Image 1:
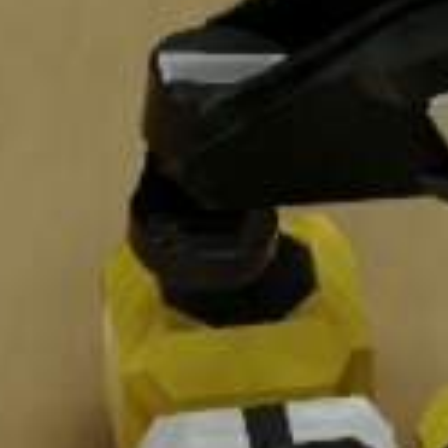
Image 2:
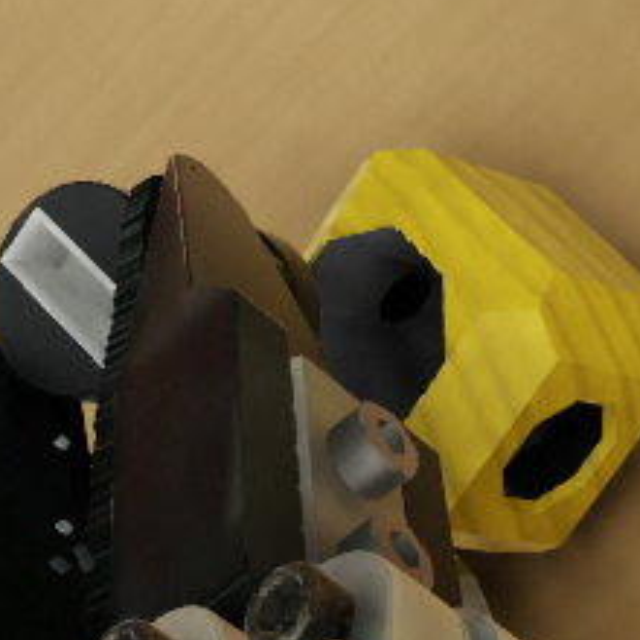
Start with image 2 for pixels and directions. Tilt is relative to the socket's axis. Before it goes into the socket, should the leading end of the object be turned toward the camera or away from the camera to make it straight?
toward

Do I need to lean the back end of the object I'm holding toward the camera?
No.

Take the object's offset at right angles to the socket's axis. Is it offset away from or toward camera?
Away

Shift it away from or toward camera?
Toward

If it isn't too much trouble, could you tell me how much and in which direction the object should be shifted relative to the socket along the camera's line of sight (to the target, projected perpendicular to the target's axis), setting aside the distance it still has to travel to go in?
6 mm toward the camera

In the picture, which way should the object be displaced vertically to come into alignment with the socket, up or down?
Up

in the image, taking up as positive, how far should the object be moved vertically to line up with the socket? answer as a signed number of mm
+2 mm
